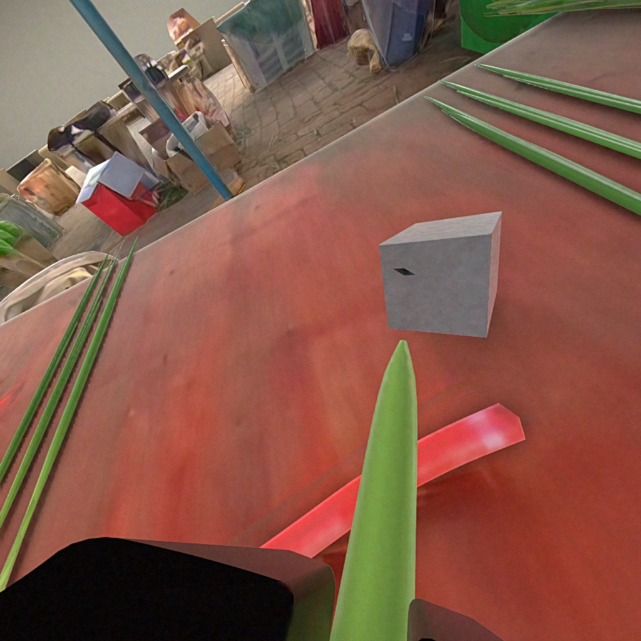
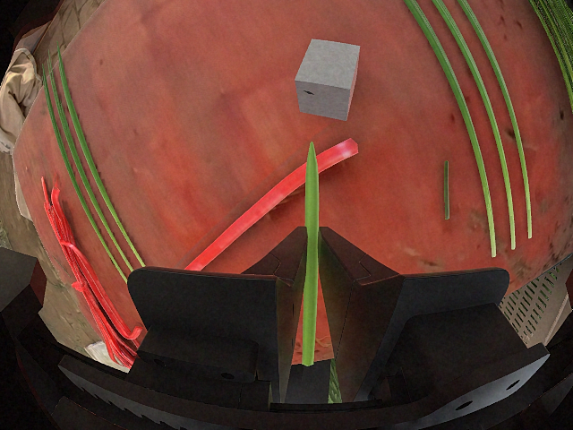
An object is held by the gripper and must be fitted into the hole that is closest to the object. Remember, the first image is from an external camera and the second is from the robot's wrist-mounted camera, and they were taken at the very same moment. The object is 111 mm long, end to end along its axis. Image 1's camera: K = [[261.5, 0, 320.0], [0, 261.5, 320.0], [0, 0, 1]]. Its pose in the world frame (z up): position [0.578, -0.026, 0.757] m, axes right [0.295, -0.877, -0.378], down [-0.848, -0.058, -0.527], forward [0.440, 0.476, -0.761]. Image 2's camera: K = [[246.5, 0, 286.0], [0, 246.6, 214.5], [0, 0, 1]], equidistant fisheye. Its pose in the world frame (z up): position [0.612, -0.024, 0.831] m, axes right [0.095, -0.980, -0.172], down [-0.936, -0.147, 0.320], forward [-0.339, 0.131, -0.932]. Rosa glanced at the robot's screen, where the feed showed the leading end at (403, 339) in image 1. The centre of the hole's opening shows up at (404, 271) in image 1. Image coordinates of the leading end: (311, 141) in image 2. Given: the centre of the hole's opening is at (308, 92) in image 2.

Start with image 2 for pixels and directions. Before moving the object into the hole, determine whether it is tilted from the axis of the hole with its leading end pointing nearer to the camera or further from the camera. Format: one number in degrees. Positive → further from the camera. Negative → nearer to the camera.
2
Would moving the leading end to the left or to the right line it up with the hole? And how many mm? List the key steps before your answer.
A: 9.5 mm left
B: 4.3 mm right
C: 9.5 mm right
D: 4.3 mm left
Leading end at (311, 141), hole at (308, 92)
Gap along the axis ≈ 25.9 mm
Pushed straight in, it lands at (323, 104)
Its miss has a component of 17.2 px to the right
Scale that way ≈ 1.82 px/mm
Offset = 17.2 / 1.82 = 9.5 mm
Final answer: A
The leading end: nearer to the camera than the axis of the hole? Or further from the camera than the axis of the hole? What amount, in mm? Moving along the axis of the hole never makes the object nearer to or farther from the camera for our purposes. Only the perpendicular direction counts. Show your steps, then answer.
Image 2: leading end at (311, 141), hole at (308, 92)
Image 1: leading end at (403, 339), hole at (404, 271)
Let g be the gap along the axis, d the offset away from image 2's camera, and s the offset to the right in image 2
s ≈ 9.5 mm
In image 2 it looks 23.7 mm out along the axis: 0.78 g + 0.63 d - 0.03 s = 23.7
In image 1 it looks 11.3 mm across the axis (down is positive): 0.59 d + 0.8 s = 11.3
Solving: g = 25.7 mm, d = 6.3 mm
Final answer: Further, 6.3 mm
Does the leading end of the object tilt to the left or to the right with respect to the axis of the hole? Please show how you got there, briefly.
Leading end at (311, 141)
50 mm back along its center line: (311, 239)
If it were straight, that would be at (283, 234)
The difference has a component of 28.3 px to the right
At about 2.15 px/mm, that's 28.3 / 2.15 = 13.2 mm
Its rear end leans asin(13.2 / 50) = 15° that way, so its leading end points to the left
Final answer: Left
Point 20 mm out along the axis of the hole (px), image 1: (377, 296)
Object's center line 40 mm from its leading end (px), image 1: (381, 547)
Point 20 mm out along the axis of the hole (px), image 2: (299, 121)
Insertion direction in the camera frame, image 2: [0.29, -0.94, 0.18]
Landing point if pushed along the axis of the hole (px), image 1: (432, 297)
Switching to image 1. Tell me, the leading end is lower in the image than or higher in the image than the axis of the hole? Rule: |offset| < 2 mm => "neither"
Lower
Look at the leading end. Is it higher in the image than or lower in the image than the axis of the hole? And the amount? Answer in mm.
Lower, 6.1 mm
